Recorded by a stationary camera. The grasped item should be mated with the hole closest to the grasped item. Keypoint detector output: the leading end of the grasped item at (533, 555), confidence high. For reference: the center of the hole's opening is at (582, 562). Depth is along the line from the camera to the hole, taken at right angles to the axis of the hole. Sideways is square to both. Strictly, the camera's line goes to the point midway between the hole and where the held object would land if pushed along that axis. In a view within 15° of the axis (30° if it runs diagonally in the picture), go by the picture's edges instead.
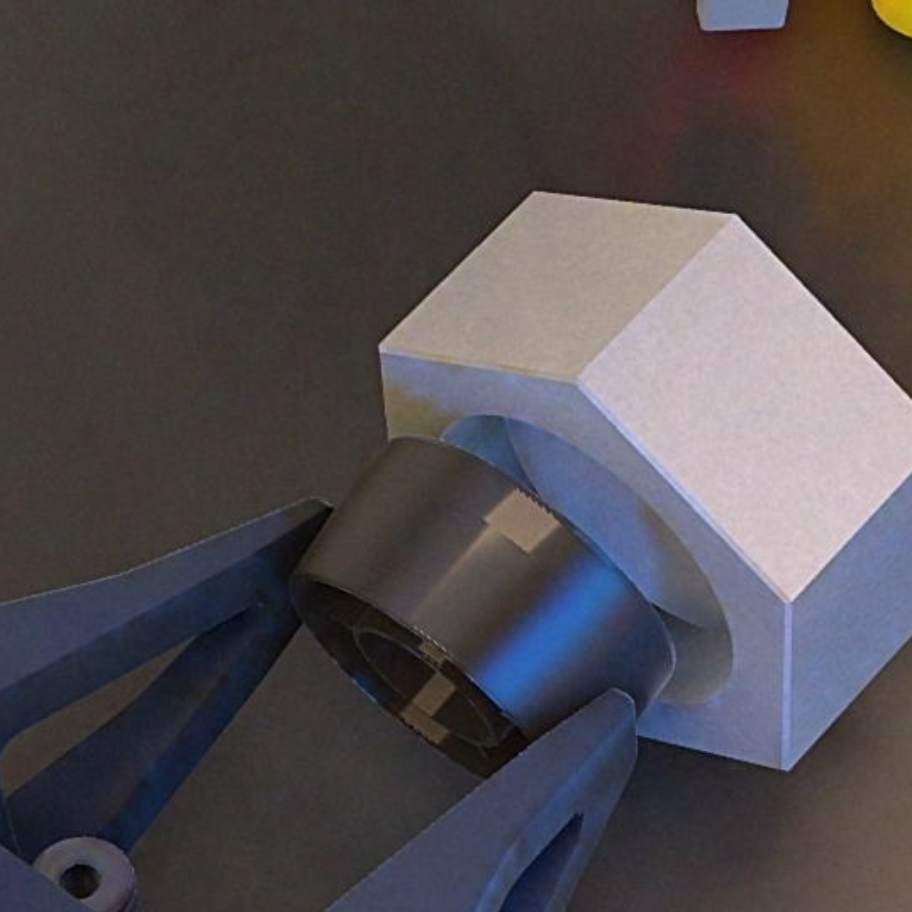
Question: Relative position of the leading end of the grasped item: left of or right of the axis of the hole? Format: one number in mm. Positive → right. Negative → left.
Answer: -5.1

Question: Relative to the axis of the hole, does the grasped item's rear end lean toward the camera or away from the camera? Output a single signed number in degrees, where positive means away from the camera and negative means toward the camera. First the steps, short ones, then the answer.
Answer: If it were straight, the grasped item would be seen about 64° from end-on
It's seen about 74° from end-on
Its rear end leans 74 - 64 = 10° away from the camera, so its leading end points toward the camera
Final answer: +10

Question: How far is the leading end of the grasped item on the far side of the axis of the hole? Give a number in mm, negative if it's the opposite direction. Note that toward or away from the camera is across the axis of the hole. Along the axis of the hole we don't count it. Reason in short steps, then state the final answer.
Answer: Leading end at (533, 555), hole at (582, 562)
Gap along the axis ≈ 5.1 mm
Pushed straight in, it lands at (558, 529)
Its miss has a component of 7.5 px toward the camera
Scale that way ≈ 3.47 px/mm
Offset = 7.5 / 3.47 = 2.2 mm
Final answer: -2.2

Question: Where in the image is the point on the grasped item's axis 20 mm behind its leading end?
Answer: (436, 672)

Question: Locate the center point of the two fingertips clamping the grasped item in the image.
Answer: (476, 623)

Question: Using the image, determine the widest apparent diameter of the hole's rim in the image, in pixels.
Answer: 379 px

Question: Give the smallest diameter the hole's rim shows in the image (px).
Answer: 168 px

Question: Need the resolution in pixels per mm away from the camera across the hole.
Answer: 3.5

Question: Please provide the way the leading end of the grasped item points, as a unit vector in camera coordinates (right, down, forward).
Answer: [0.62, -0.76, 0.21]

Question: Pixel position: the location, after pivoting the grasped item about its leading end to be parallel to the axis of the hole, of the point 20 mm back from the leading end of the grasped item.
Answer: (434, 657)

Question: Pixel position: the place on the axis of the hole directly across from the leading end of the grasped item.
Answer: (557, 588)
